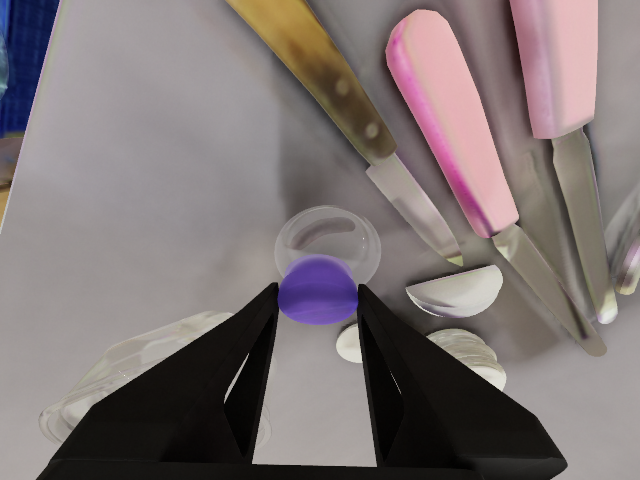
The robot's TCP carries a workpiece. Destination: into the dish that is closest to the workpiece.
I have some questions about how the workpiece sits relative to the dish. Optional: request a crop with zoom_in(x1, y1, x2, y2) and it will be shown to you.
zoom_in(260, 200, 460, 400)
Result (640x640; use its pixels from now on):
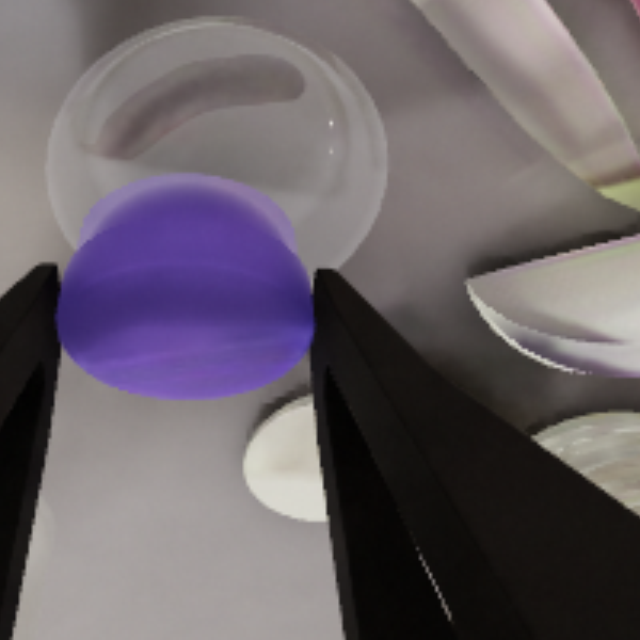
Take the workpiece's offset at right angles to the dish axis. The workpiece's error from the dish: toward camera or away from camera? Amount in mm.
Away from camera, 10 mm.
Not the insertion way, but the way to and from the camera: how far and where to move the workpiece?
10 mm closer to the camera
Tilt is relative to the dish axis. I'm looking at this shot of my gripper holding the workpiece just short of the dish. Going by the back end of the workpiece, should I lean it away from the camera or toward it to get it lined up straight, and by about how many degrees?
Toward the camera, 17°
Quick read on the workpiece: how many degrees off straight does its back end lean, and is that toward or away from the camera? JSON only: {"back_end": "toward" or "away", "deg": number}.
{"back_end": "away", "deg": 17}
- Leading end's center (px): (187, 246)
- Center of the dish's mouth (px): (217, 179)
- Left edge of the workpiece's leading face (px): (80, 247)
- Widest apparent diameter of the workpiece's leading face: 216 px
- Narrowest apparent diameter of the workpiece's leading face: 133 px
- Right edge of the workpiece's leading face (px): (295, 245)
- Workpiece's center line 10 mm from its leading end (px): (186, 295)
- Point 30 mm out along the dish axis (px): (225, 287)
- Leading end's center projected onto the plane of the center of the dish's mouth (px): (187, 225)
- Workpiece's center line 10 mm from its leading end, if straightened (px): (187, 283)
